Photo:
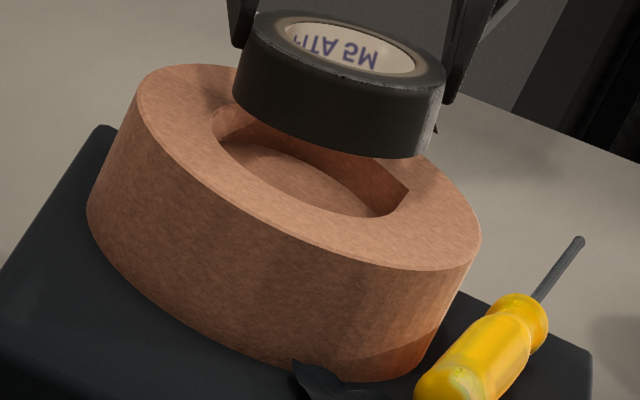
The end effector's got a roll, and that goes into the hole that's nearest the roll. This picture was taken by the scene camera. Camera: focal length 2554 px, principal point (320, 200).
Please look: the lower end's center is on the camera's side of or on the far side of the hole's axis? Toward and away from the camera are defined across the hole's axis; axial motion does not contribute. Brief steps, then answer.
Lower end at (337, 117), hole at (312, 160)
Gap along the axis ≈ 11.7 mm
Pushed straight in, it lands at (317, 158)
Its miss has a component of 4.3 px away from the camera
Scale that way ≈ 1.52 px/mm
Offset = 4.3 / 1.52 = 2.8 mm
Answer: Far side
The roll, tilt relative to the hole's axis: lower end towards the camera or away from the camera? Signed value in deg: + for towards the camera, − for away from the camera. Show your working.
If it were straight, the roll would be seen about 70° from end-on
It's seen about 73° from end-on
Its back end leans 73 - 70 = 3° away from the camera, so its lower end points towards the camera
Answer: 3
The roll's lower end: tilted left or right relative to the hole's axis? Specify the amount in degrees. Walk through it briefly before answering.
Lower end at (337, 117)
10 mm back along its center line: (348, 78)
If it were straight, that would be at (354, 81)
The difference has a component of 6.7 px left
At about 4.22 px/mm, that's 6.7 / 4.22 = 1.6 mm
Its back end leans asin(1.6 / 10) = 9° that way, so its lower end points right
Answer: Right, 9°
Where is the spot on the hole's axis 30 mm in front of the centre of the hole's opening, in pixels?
(364, 53)
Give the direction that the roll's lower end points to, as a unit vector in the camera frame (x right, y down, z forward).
[-0.27, 0.91, 0.32]
